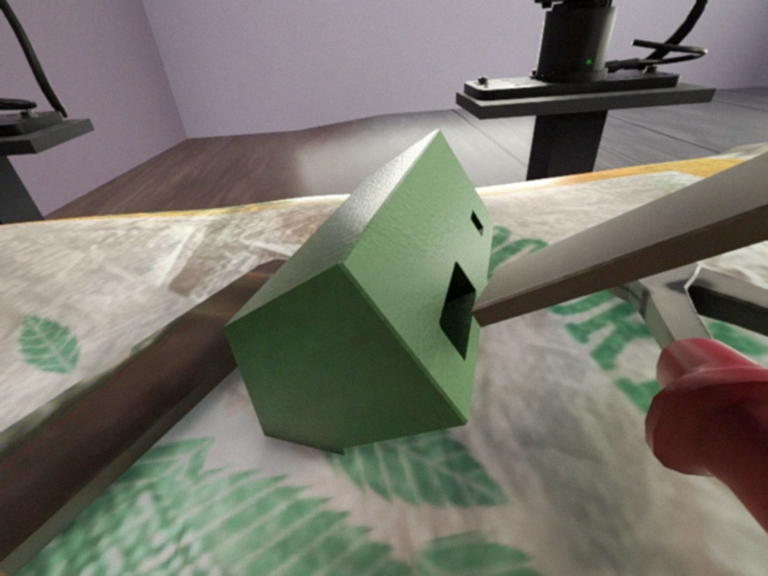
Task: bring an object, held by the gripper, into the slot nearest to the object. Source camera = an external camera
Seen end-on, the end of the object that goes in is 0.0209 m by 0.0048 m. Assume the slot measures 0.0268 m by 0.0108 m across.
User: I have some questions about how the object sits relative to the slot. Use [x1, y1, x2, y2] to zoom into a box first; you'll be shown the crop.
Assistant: [338, 60, 768, 490]
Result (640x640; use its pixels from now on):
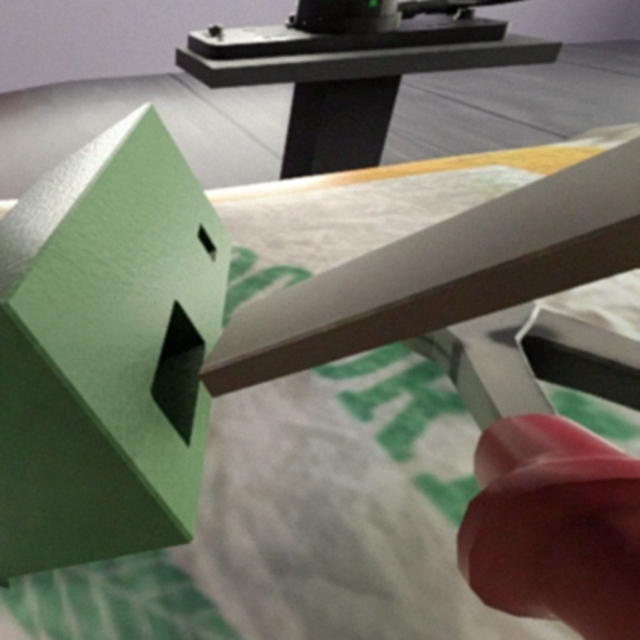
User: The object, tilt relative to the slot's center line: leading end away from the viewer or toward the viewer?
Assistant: away
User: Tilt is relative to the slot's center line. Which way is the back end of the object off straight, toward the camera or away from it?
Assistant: Toward the camera, by 11°.
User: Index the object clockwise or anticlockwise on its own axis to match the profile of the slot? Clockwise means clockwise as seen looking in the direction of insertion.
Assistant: anticlockwise
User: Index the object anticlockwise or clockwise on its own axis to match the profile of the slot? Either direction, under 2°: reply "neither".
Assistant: anticlockwise
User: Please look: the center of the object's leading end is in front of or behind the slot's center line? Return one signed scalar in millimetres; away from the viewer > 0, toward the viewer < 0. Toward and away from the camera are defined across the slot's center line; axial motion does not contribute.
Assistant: 5.7
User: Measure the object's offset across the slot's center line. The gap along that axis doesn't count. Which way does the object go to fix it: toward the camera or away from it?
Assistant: Toward the camera, 5.7 mm.
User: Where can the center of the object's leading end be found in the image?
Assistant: [223, 350]
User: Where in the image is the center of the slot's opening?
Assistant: [181, 365]
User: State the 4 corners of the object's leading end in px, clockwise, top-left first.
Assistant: [234, 309], [248, 331], [210, 399], [193, 373]
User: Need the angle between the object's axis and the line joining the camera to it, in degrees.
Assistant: 60
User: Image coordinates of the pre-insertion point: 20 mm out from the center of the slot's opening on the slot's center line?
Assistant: [307, 317]
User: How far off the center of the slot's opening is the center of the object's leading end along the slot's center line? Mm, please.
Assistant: 5.2 mm
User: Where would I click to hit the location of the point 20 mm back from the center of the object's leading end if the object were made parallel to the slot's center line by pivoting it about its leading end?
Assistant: [351, 302]
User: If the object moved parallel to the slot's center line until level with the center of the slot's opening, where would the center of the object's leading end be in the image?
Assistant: [194, 361]
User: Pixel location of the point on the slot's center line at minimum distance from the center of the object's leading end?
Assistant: [211, 354]
